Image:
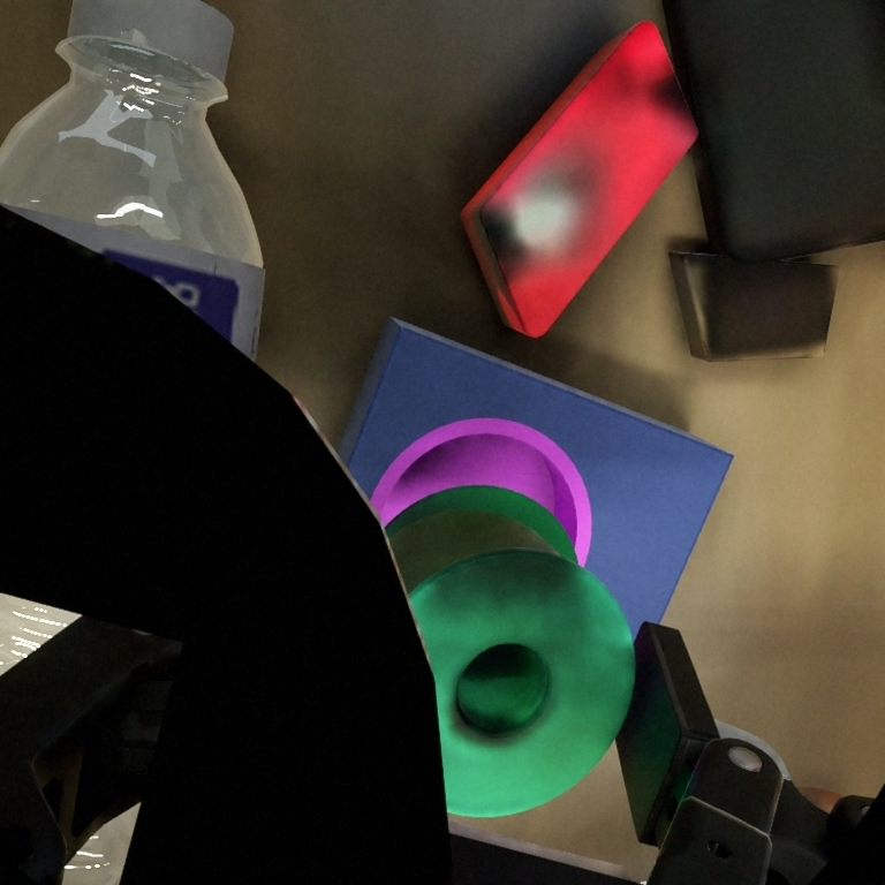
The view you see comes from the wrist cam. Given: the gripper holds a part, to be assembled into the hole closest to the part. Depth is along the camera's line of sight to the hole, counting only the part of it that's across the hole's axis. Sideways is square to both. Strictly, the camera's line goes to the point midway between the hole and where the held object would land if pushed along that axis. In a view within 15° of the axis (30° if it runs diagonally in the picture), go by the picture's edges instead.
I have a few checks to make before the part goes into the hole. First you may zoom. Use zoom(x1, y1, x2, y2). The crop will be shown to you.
zoom(220, 330, 760, 870)
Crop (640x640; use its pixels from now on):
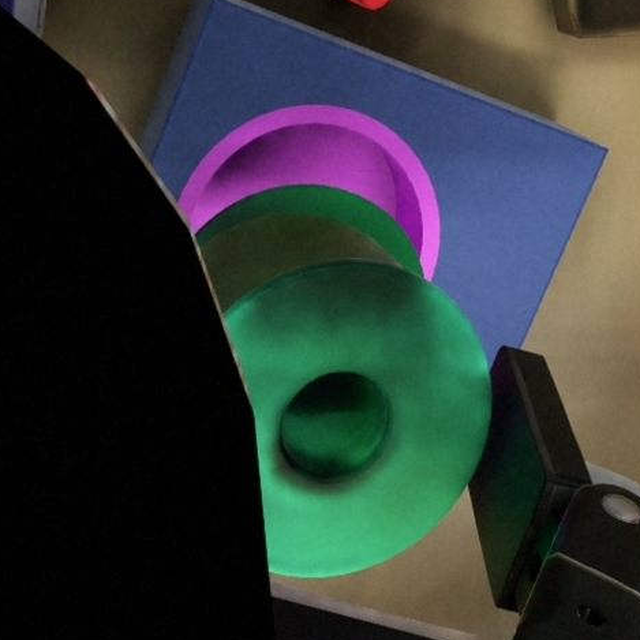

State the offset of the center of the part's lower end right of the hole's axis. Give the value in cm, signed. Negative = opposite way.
-0.85

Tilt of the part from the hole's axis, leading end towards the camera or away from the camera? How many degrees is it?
Towards, 4°

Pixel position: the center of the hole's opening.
(305, 245)

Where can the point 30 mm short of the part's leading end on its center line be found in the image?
(330, 402)

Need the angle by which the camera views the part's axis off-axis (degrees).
27°

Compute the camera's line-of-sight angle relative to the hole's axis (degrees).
20°

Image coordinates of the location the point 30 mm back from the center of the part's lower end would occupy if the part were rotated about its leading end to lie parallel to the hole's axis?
(326, 389)

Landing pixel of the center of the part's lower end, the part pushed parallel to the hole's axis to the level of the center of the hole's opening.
(263, 255)
